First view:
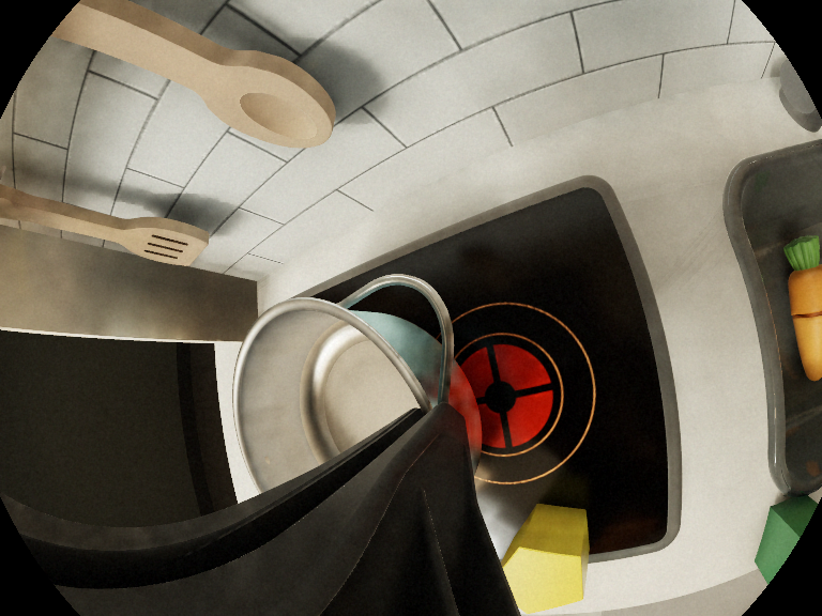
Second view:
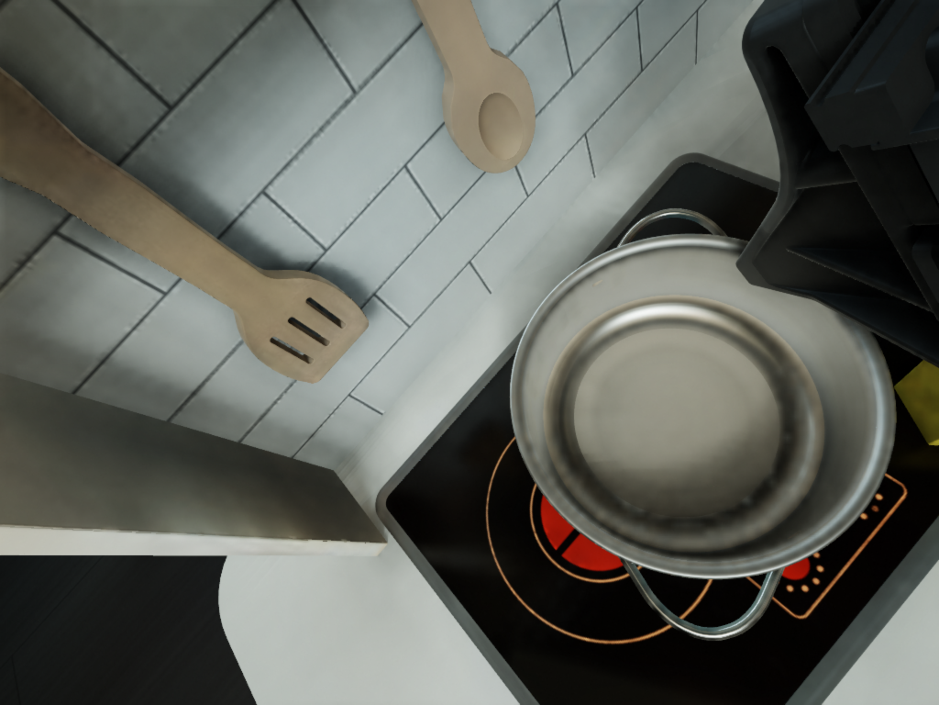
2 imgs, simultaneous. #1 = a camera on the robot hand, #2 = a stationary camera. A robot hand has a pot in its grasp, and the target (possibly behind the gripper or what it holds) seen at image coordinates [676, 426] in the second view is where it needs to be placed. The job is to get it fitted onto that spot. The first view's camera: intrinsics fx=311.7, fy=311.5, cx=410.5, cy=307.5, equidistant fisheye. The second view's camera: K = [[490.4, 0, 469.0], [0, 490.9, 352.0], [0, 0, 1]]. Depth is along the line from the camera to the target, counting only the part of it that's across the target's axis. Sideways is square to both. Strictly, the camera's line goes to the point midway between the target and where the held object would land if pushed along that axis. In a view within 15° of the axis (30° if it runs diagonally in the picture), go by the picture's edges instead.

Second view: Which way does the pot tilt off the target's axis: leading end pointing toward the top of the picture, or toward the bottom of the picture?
Up
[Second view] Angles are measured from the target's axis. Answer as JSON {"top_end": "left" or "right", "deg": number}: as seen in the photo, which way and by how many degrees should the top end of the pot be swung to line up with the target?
{"top_end": "left", "deg": 4.3}
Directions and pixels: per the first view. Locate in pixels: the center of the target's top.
[403, 416]
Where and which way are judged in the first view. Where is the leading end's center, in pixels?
[382, 419]
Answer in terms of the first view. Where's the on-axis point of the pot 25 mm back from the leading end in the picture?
[351, 434]
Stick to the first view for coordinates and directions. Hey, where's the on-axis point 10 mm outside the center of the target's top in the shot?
[393, 419]
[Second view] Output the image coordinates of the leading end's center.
[670, 417]
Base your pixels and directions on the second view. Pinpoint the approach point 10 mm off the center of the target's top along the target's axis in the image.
[676, 420]
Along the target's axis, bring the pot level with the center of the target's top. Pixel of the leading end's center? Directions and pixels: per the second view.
[671, 427]
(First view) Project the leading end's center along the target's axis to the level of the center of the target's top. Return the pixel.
[400, 414]
